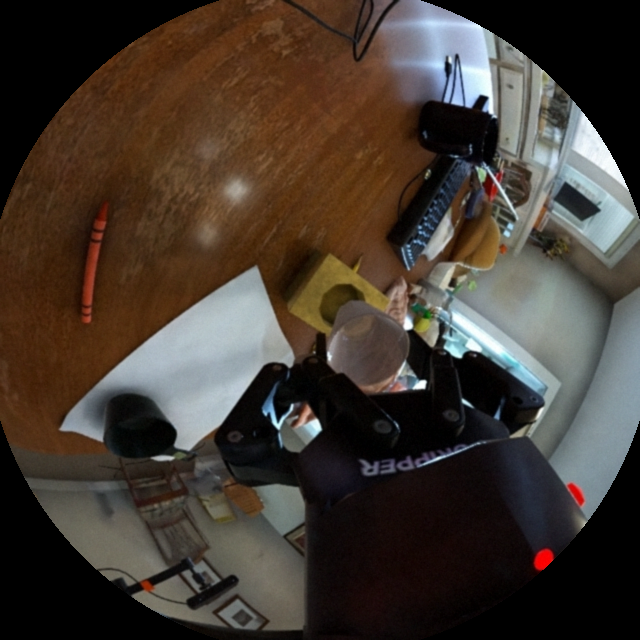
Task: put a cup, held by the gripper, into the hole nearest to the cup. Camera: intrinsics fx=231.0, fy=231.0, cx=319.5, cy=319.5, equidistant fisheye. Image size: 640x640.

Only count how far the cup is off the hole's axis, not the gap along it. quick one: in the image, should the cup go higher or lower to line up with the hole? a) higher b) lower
a
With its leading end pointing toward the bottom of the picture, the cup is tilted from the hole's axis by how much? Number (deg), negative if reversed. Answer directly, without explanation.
-9.5
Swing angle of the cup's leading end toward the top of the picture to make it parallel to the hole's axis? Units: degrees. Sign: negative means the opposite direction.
-9.5
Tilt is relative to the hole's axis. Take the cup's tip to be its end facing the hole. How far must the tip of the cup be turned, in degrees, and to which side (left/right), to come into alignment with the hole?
7.6 degrees, left
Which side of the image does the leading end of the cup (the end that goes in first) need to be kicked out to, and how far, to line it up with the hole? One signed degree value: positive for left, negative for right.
7.6°
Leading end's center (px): (355, 318)
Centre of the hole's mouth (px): (343, 307)
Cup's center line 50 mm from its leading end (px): (366, 347)
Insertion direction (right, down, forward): [-0.16, -0.26, 0.95]
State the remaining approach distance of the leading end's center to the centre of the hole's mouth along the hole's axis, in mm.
Unclear at this size: about 10 to 33 mm. A closer look would help.
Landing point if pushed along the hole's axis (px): (348, 312)
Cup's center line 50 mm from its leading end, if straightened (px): (377, 336)
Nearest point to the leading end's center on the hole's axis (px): (349, 312)
